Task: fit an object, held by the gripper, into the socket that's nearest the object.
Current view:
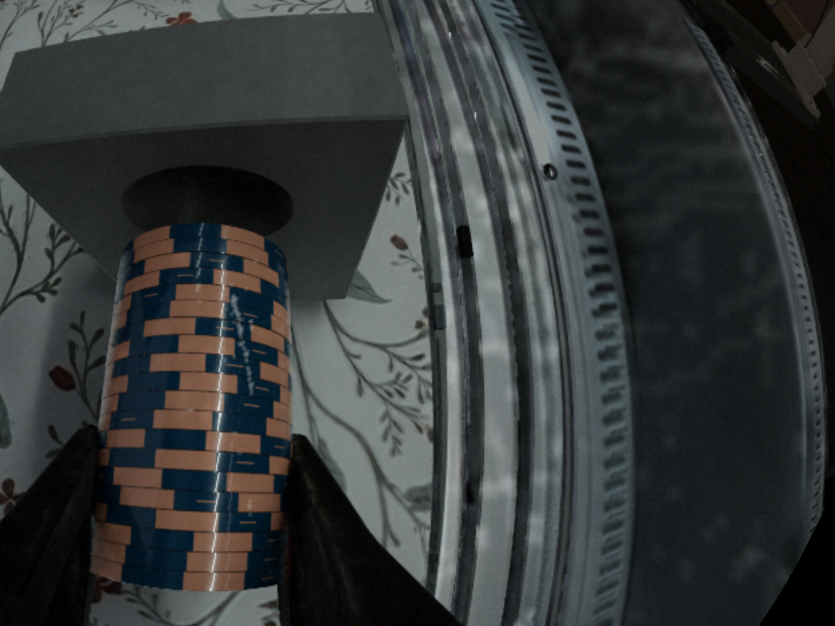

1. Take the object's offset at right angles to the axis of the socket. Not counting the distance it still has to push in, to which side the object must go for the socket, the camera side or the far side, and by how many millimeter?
To the camera side, 6 mm.

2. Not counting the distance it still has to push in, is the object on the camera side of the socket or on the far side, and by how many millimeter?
On the far side, 6 mm.

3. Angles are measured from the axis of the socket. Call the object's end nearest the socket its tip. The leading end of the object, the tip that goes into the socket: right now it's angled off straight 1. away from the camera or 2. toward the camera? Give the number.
1

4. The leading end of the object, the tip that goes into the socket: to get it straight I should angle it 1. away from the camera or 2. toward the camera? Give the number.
2
